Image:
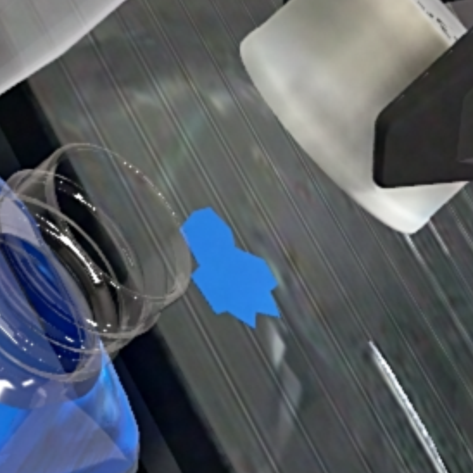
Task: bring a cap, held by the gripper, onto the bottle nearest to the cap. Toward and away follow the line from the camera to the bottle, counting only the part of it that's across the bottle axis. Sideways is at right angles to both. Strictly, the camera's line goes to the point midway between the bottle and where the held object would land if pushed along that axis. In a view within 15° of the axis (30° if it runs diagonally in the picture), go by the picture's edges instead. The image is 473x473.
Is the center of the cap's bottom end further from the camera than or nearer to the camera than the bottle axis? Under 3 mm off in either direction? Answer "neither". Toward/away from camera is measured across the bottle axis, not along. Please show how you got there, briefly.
Leading end at [328, 137], bottle at [123, 220]
Gap along the axis ≈ 44.8 mm
Pushed straight on, it lands at [143, 282]
Its miss has a component of 23.5 px nearer to the camera
Scale that way ≈ 3.17 px/mm
Offset = 23.5 / 3.17 = 7.4 mm
Answer: nearer
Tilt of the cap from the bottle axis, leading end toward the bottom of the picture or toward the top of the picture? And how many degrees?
down, 4°
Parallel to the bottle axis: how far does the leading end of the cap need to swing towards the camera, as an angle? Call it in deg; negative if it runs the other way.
-14
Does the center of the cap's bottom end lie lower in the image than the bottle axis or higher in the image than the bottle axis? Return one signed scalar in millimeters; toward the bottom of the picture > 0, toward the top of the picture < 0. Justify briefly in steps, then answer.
Leading end at [328, 137], bottle at [123, 220]
Gap along the axis ≈ 44.8 mm
Pushed straight on, it lands at [143, 282]
Its miss has a component of 60.7 px toward the bottom of the picture
Scale that way ≈ 5.73 px/mm
Offset = 60.7 / 5.73 = 10.6 mm
Answer: 10.6
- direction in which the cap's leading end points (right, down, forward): [-0.71, 0.64, 0.30]
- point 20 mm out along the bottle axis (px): [199, 157]
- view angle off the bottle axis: 57°
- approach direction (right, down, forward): [-0.69, 0.51, 0.51]
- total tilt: 14°
